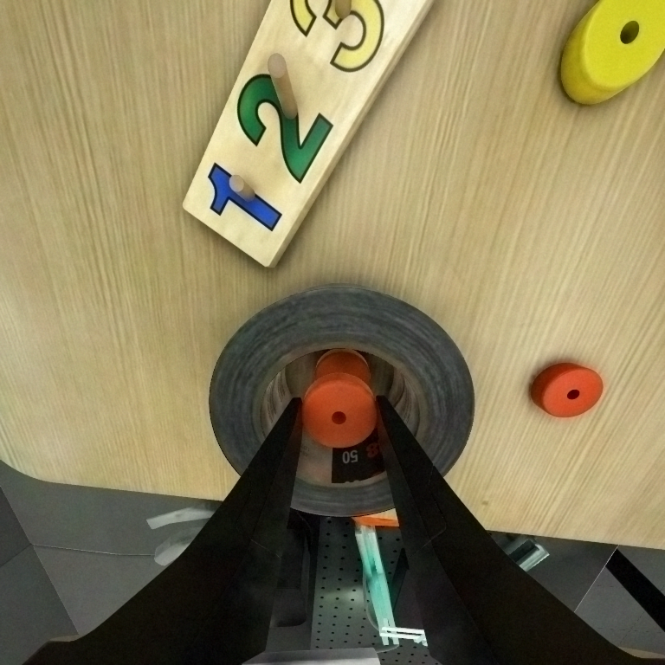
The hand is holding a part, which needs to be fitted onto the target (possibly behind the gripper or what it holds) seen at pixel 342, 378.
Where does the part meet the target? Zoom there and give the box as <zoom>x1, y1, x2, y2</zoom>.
<zoom>290, 340, 420, 470</zoom>
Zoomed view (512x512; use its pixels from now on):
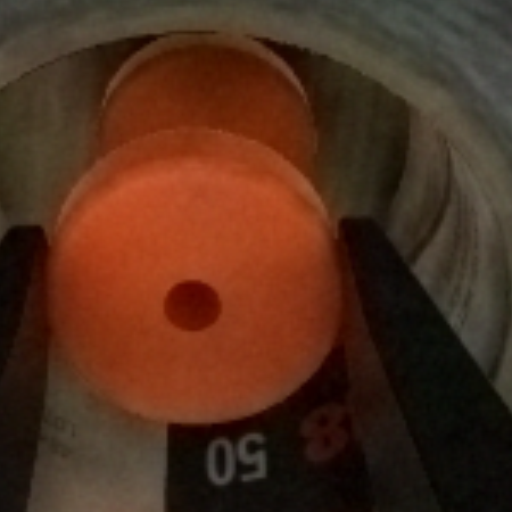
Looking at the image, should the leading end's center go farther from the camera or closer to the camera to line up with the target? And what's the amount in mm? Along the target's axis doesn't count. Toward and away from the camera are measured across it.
farther, 0.2 mm
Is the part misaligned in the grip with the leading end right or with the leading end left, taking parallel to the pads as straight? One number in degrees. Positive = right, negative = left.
-1
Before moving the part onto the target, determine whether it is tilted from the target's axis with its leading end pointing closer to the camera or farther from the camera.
farther
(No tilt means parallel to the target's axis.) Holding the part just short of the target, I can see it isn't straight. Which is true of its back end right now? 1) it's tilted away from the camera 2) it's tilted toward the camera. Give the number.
2
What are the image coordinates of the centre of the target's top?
[205, 152]
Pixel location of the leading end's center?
[193, 253]
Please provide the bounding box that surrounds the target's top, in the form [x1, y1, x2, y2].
[96, 49, 315, 248]
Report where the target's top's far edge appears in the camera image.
[207, 248]
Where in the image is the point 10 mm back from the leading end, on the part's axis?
[193, 300]
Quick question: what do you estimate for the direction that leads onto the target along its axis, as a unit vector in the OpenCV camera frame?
[0.03, -0.27, 0.96]
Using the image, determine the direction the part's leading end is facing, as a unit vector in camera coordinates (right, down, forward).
[0.03, -0.22, 0.98]
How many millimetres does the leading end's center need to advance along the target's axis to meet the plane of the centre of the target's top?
27.8 mm
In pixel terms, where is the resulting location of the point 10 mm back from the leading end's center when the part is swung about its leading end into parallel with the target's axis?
[193, 304]
